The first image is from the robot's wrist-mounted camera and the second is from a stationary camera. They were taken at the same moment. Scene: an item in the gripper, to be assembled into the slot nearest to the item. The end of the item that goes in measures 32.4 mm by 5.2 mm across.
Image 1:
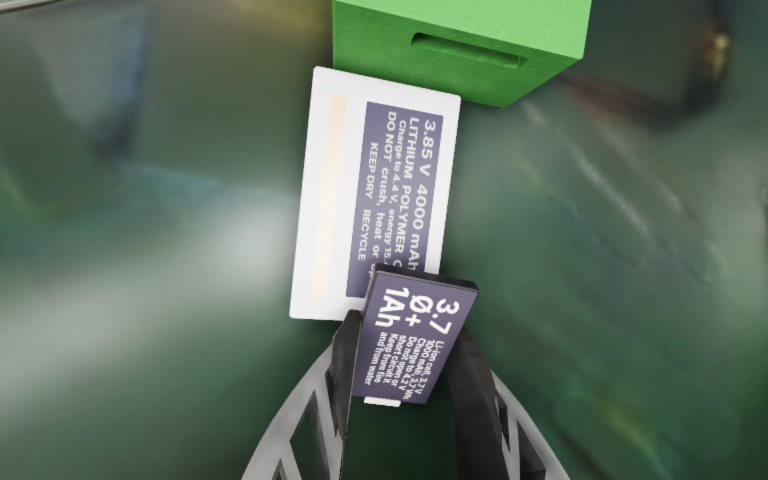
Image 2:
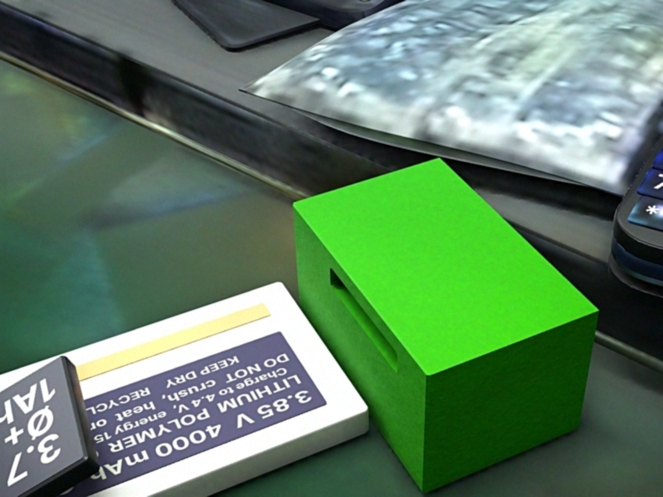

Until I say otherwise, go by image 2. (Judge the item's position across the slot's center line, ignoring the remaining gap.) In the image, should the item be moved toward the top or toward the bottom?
Bottom
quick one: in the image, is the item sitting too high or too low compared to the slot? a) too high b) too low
a
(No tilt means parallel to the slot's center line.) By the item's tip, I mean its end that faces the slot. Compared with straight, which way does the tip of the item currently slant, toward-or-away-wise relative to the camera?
Toward the camera
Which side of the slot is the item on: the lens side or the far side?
the far side
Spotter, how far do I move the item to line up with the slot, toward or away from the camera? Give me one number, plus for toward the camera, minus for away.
+3 mm
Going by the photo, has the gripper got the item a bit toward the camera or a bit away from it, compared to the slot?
A bit away from the camera, 3 mm.
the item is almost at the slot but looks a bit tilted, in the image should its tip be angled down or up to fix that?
its tip should be angled down.
